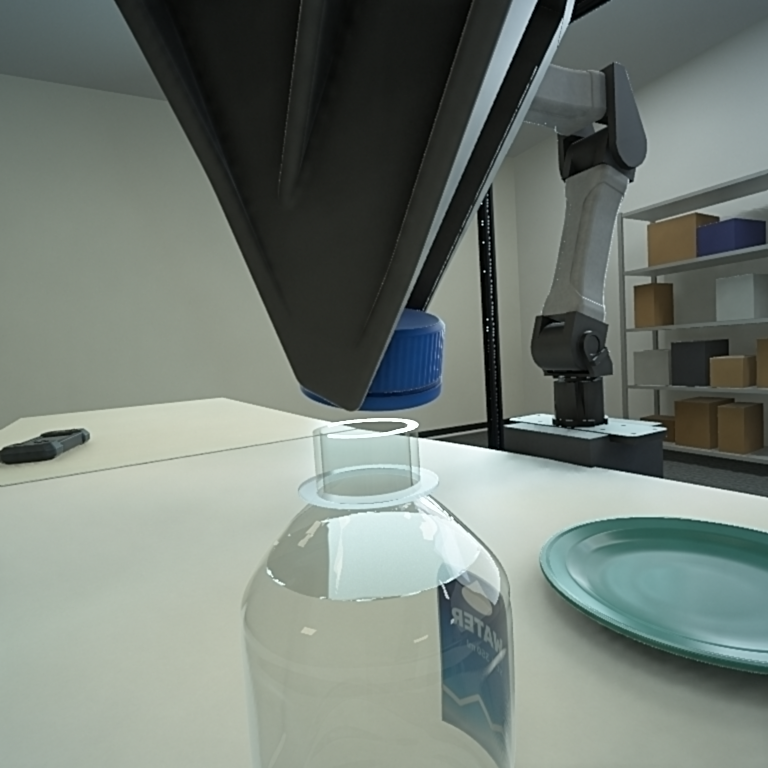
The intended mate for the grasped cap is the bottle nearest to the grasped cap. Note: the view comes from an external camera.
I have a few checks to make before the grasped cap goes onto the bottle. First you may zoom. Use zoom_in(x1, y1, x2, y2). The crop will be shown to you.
zoom_in(260, 260, 510, 510)
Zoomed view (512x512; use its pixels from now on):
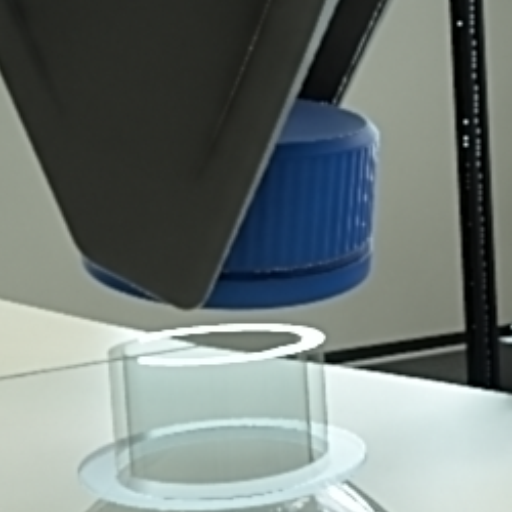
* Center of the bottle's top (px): (215, 342)
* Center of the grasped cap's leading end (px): (226, 258)
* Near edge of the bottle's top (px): (215, 361)
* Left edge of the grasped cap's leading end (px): (81, 256)
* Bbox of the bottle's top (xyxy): [107, 326, 323, 362]
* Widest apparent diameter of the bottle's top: 216 px
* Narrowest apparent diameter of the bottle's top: 34 px
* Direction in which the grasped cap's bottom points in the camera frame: [-0.04, 0.95, 0.31]
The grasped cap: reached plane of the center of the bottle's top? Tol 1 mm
No
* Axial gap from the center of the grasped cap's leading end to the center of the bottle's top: 9.6 mm
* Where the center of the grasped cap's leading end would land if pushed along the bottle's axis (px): (232, 349)
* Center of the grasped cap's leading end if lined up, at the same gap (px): (210, 256)
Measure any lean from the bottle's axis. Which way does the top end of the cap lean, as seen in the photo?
Right
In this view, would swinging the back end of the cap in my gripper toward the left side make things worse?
No
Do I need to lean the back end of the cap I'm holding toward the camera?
No.
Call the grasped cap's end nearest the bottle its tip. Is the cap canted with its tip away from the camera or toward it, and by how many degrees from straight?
Tip away from the camera, 15°
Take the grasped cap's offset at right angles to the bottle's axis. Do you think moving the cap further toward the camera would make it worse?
Yes
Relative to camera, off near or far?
Near
